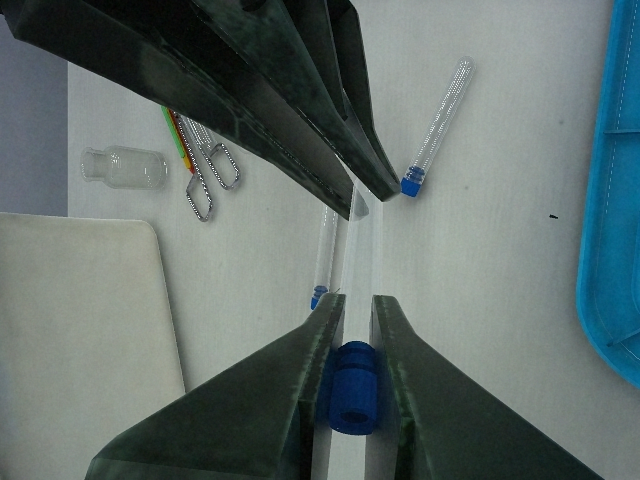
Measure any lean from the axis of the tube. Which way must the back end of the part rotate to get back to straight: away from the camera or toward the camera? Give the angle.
Toward the camera, 5°

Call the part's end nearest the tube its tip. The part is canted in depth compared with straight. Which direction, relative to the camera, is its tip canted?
Toward the camera

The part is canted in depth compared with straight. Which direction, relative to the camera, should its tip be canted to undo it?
Away from the camera
